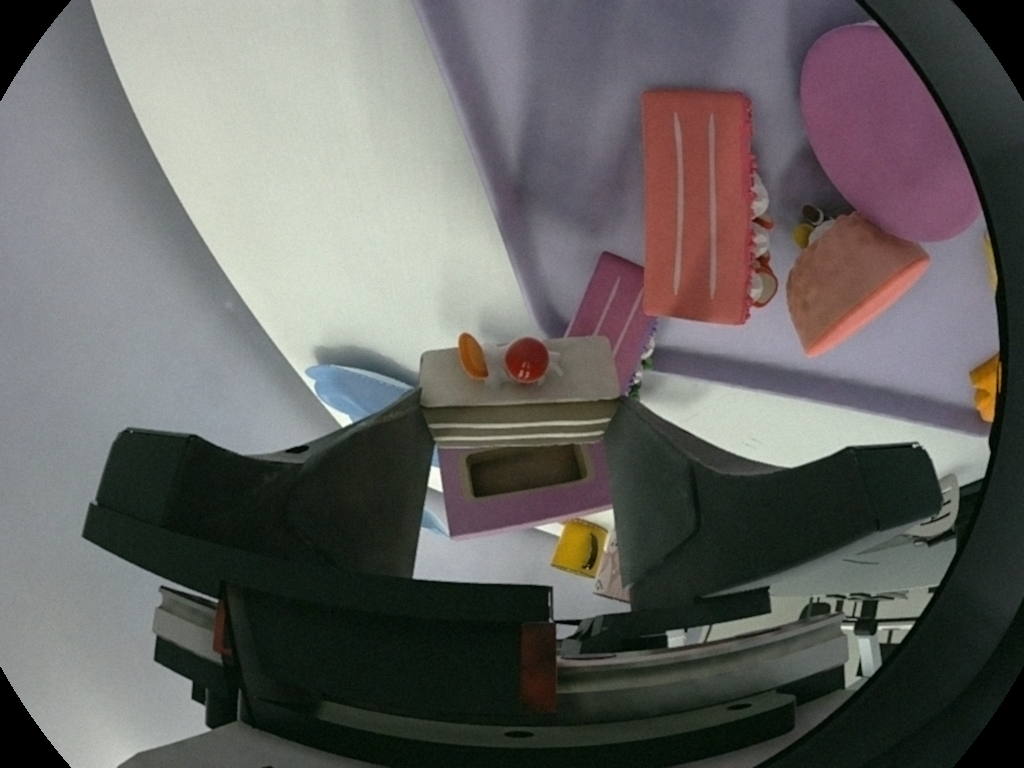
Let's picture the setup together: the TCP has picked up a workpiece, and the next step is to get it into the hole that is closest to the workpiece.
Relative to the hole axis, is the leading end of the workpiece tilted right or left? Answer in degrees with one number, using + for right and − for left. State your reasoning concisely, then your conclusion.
Leading end at (516, 417)
50 mm back along its center line: (519, 342)
If it were straight, that would be at (514, 350)
The difference has a component of 4.4 px right
At about 3.47 px/mm, that's 4.4 / 3.47 = 1.3 mm
Its tail end leans asin(1.3 / 50) = 1° that way, so its leading end points left
So: -1
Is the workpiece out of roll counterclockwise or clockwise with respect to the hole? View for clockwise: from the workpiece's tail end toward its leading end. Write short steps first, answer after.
Across its leading end, its midline runs from (435, 421) to (595, 413)
Matched to the hole, that would run from (436, 431) to (593, 404)
So it's rolled about 8° clockwise
So: clockwise
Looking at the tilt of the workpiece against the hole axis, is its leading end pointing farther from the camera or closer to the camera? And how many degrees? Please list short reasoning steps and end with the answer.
Leading end at (516, 417)
50 mm back along its center line: (519, 342)
If it were straight, that would be at (514, 350)
The difference has a component of 8.0 px farther from the camera
At about 2.91 px/mm, that's 8.0 / 2.91 = 2.7 mm
Its tail end leans asin(2.7 / 50) = 3° that way, so its leading end points closer to the camera
So: closer, 3°
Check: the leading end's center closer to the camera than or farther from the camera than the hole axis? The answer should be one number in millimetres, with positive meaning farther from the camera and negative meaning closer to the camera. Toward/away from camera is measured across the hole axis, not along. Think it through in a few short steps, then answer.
Leading end at (516, 417), hole at (526, 466)
Gap along the axis ≈ 75.4 mm
Pushed straight in, it lands at (517, 468)
Its miss has a component of 2.6 px closer to the camera
Scale that way ≈ 1.68 px/mm
Offset = 2.6 / 1.68 = 1.5 mm
So: -1.5
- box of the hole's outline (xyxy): [464, 431, 588, 501]
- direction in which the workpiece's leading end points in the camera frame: [-0.01, 0.51, 0.86]
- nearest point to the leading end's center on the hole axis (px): (528, 414)
